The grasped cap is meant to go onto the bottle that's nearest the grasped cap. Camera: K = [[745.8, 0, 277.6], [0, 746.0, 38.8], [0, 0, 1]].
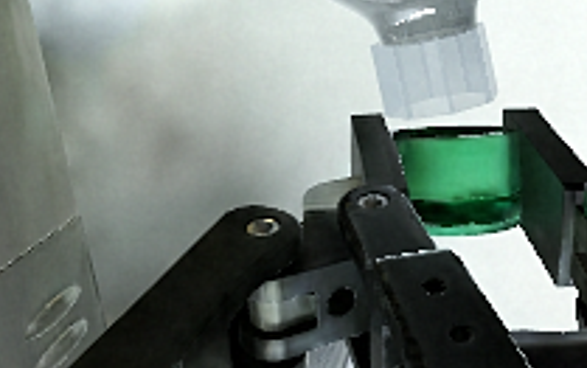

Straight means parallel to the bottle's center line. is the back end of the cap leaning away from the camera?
no
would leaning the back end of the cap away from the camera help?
yes
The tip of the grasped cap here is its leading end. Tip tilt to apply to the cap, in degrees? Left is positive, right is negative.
+8°
